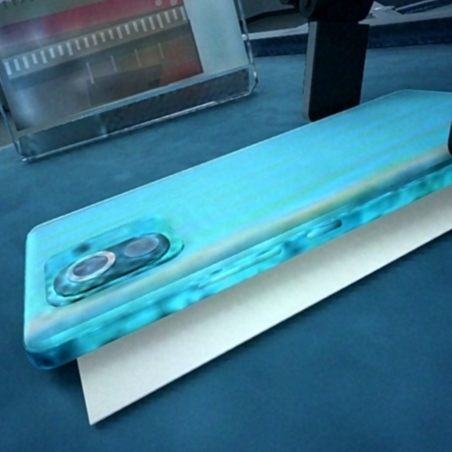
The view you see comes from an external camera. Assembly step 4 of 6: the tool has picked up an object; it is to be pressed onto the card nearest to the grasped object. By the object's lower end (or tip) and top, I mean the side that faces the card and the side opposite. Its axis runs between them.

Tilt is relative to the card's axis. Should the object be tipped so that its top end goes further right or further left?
right
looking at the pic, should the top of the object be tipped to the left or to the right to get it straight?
right
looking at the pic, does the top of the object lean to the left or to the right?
left
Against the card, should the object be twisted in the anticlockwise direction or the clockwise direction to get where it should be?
anticlockwise
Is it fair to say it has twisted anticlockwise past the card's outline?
No
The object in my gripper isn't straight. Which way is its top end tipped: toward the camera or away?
Away from the camera.
